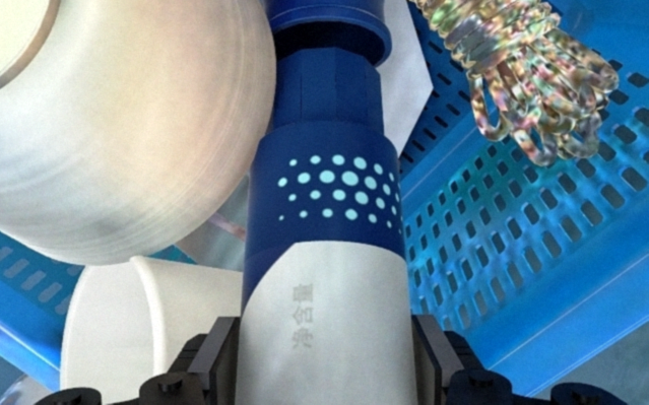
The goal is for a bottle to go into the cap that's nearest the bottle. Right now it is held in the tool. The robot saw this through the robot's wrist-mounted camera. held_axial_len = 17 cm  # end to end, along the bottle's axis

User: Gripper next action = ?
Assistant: Tilt the bottle's back end 16° away from the camera, pivoting on its leading end. Move the bottle 4.0 mm toward the camera. Then push it straight in.
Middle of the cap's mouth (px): (324, 52)
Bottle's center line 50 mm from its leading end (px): (324, 213)
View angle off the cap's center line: 63°
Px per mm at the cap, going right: 2.8
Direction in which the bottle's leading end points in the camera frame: [-0.01, -0.90, 0.44]
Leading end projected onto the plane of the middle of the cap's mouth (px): (323, 57)
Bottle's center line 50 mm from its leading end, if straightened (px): (325, 224)
